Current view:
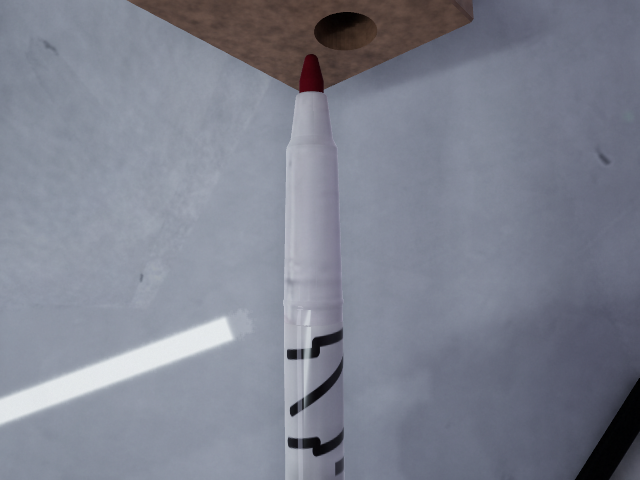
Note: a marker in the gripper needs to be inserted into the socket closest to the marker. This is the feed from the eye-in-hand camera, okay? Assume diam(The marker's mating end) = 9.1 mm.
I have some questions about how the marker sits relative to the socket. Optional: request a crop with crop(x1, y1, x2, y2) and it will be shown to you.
crop(90, 0, 440, 350)
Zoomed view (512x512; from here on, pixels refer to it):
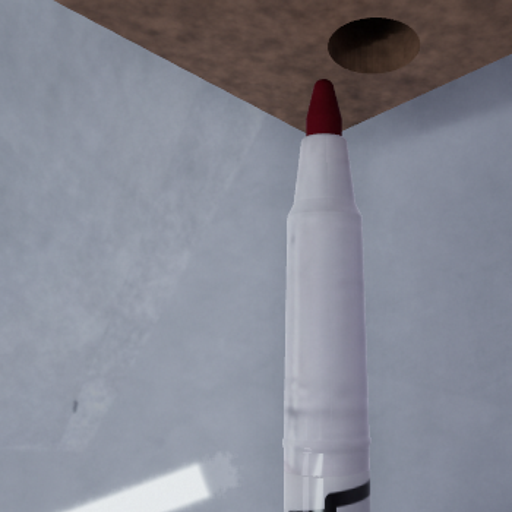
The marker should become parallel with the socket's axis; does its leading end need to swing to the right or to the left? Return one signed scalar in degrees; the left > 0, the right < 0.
0
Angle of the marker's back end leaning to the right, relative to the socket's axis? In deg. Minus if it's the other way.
0
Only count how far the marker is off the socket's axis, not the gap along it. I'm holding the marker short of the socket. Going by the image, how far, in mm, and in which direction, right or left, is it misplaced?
5.3 mm, left
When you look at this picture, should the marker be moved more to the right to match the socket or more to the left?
right
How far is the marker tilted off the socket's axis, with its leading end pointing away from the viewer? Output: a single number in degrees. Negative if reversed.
-14
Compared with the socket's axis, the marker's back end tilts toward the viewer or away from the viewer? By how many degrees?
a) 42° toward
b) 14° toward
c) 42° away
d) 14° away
d
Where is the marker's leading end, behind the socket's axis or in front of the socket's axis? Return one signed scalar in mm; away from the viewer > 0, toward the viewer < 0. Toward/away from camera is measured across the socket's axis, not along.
+1.6
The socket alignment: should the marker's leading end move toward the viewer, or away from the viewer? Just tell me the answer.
toward
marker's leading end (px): [323, 80]
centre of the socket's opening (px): [373, 47]
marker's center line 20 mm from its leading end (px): [325, 268]
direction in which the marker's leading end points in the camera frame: [-0.01, -1.00, -0.01]
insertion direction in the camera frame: [0.00, -0.97, 0.23]
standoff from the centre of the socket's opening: 2.8 mm
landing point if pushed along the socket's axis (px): [323, 56]
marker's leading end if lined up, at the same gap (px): [374, 71]
